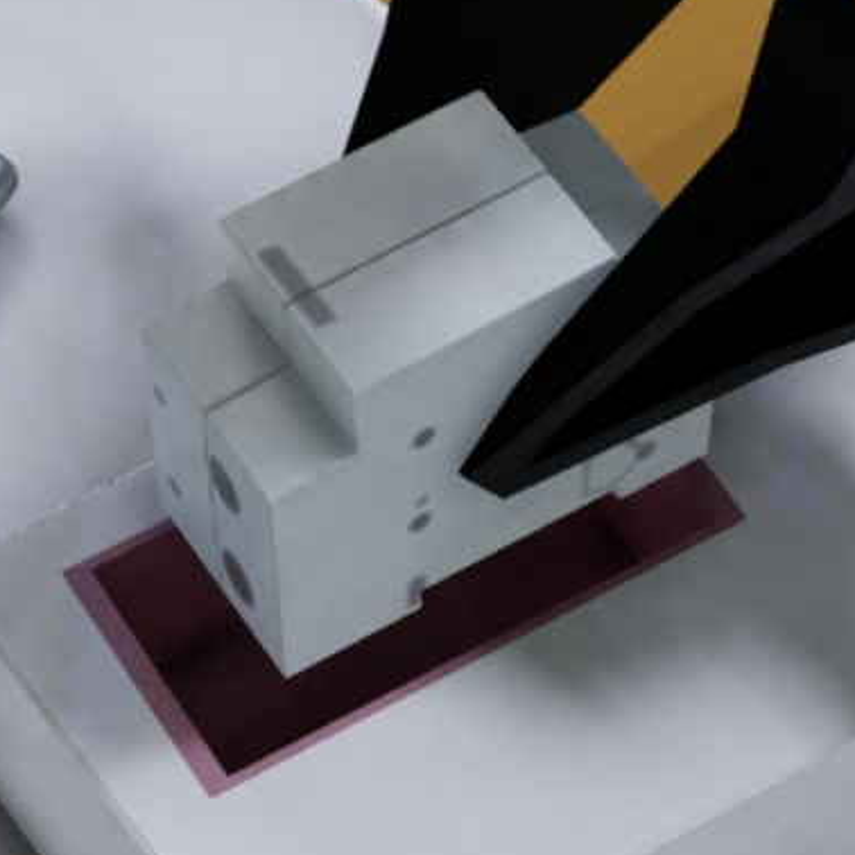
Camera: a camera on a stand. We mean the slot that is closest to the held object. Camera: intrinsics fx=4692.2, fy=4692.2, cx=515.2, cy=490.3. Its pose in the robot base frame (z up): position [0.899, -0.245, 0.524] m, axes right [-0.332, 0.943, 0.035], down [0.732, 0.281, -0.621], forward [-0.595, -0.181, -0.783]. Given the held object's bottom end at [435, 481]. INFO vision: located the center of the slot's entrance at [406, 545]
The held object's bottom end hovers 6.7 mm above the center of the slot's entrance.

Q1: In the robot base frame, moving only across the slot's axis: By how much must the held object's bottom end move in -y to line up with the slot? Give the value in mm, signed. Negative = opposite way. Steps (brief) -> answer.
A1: Move right ≈ -3.6 mm, along [-0.32, 0.95, 0.00]
Move away from the camera ≈ -5.5 mm, along [-0.95, -0.32, 0.00]
y: -3.6 × 0.95 + -5.5 × -0.32 = -1.7 mm
Answer: 1.7
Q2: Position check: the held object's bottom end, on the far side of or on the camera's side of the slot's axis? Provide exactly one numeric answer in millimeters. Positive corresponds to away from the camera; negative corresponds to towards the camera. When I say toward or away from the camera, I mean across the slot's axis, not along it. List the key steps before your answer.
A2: Lower end at [435, 481], slot at [406, 545]
Gap along the axis ≈ 6.7 mm
Pushed straight in, it lands at [434, 512]
Its miss has a component of 33.0 px away from the camera
Scale that way ≈ 5.99 px/mm
Offset = 33.0 / 5.99 = 5.5 mm
Answer: 5.5
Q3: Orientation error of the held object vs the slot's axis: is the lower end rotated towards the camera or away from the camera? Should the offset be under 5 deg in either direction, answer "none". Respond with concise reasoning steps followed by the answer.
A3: Lower end at [435, 481]
50 mm back along its center line: [451, 222]
If it were straight, that would be at [444, 227]
The difference has a component of 4.6 px away from the camera
At about 6.11 px/mm, that's 4.6 / 6.11 = 0.8 mm
Its tail end leans asin(0.8 / 50) = 1° that way, so its lower end points towards the camera
Answer: none
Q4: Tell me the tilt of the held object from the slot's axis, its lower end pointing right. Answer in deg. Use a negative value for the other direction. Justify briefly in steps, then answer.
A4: Lower end at [435, 481]
50 mm back along its center line: [451, 222]
If it were straight, that would be at [444, 227]
The difference has a component of 7.1 px right
At about 8.16 px/mm, that's 7.1 / 8.16 = 0.9 mm
Its tail end leans asin(0.9 / 50) = 1° that way, so its lower end points left
Answer: -1
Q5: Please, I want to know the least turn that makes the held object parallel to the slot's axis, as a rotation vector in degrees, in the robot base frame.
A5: [1, 1, 0]
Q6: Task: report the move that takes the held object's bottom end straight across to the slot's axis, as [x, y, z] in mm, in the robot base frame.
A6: [6.4, -1.6, 0.0]
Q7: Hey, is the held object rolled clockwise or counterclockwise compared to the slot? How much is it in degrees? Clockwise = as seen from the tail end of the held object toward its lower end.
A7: 1 deg counterclockwise
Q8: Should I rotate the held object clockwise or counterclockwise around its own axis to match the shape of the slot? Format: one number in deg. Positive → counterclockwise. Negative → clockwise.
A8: -1
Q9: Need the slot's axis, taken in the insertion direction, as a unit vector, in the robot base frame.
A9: [0.00, 0.00, -1.00]
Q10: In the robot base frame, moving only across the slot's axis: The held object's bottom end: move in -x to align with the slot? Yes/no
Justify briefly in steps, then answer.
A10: Move right ≈ -3.6 mm, along [-0.32, 0.95, 0.00]
Move away from the camera ≈ -5.5 mm, along [-0.95, -0.32, 0.00]
x: -3.6 × -0.32 + -5.5 × -0.95 = 6.4 mm
Answer: No
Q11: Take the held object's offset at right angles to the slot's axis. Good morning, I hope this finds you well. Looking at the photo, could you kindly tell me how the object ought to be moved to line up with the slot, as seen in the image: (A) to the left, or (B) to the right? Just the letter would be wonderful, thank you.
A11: A
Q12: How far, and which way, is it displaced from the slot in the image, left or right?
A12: 3.6 mm right
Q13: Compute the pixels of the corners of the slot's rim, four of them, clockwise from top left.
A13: [75, 577], [570, 330], [731, 513], [228, 777]
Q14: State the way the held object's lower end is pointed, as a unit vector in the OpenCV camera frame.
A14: [-0.05, 0.63, 0.77]
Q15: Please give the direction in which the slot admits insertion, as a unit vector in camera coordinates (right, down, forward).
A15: [-0.03, 0.62, 0.78]
